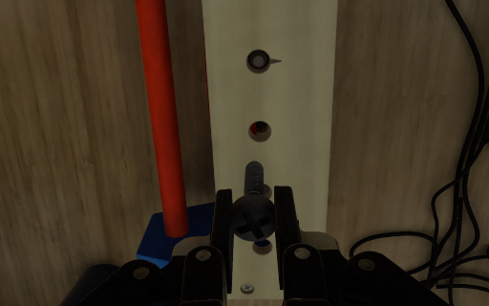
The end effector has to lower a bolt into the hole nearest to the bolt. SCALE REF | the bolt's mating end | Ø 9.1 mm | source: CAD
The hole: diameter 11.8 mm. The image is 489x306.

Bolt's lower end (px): (254, 165)
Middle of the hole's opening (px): (259, 131)
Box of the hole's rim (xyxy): [249, 121, 270, 141]
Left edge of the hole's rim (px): (249, 131)
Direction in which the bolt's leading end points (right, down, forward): [0.03, -0.46, 0.89]
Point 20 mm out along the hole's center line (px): (259, 145)
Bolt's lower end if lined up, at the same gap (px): (259, 156)
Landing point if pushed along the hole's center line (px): (255, 139)
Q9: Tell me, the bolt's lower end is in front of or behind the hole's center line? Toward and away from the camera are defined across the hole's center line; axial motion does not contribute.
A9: Behind
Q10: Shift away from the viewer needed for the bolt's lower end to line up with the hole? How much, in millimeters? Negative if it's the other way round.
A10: -4.7
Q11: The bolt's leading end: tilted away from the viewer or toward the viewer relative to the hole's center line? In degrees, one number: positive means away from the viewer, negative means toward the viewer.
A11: -3
